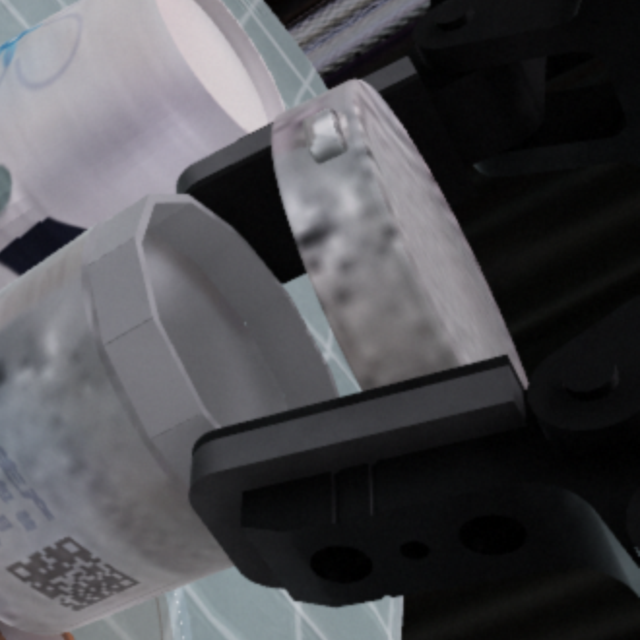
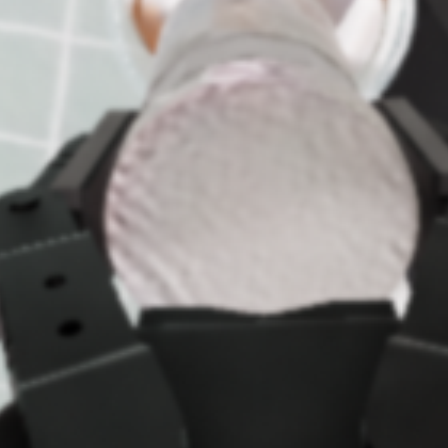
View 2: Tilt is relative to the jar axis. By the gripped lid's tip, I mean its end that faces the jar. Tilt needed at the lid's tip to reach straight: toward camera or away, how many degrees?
Toward, 8°
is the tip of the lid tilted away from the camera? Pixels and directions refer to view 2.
yes
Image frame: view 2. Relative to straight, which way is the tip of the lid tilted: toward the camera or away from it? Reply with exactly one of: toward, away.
away
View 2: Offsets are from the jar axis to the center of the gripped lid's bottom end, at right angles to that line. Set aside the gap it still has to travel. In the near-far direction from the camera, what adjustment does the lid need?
Move it farther from the camera.
